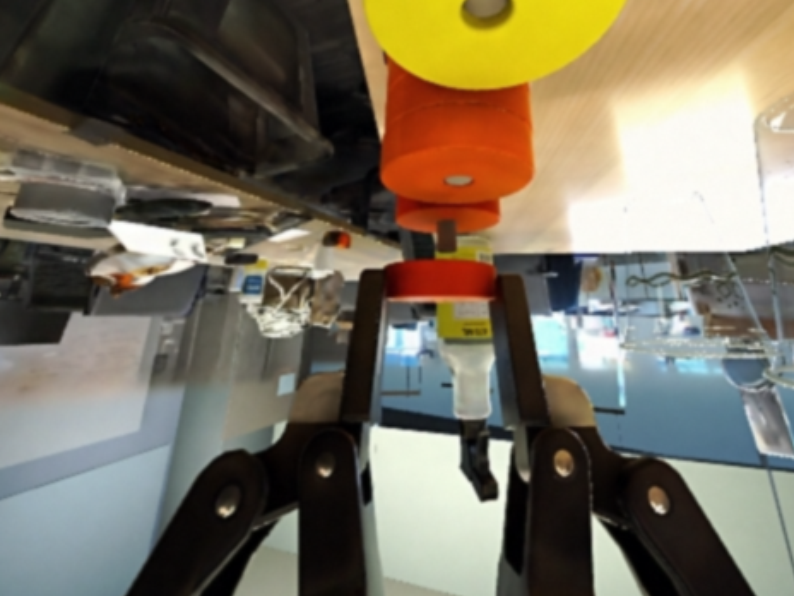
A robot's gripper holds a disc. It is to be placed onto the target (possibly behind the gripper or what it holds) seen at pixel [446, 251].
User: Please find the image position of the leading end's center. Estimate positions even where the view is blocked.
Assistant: [439, 267]
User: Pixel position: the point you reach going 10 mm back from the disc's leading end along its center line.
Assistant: [439, 299]
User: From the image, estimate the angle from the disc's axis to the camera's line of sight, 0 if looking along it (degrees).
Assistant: 82.4°
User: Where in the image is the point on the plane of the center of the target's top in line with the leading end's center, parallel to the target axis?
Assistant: [439, 250]
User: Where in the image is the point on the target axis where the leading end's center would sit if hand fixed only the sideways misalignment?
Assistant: [447, 268]
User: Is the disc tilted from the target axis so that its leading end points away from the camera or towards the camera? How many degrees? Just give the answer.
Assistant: Away, 0.8°
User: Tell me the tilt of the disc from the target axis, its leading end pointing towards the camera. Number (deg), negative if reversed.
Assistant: -0.8
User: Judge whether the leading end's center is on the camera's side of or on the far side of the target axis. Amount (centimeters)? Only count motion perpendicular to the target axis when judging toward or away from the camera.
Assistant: Unclear from this view: somewhere between 1.30 cm to the camera's side and 0.30 cm to the far side. I'd look again from closer, or from another side.
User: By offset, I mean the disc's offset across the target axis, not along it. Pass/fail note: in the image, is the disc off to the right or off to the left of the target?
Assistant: Off to the left
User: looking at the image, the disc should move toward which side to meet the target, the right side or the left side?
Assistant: the right side
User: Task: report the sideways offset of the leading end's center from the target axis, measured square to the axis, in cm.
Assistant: 0.37 cm
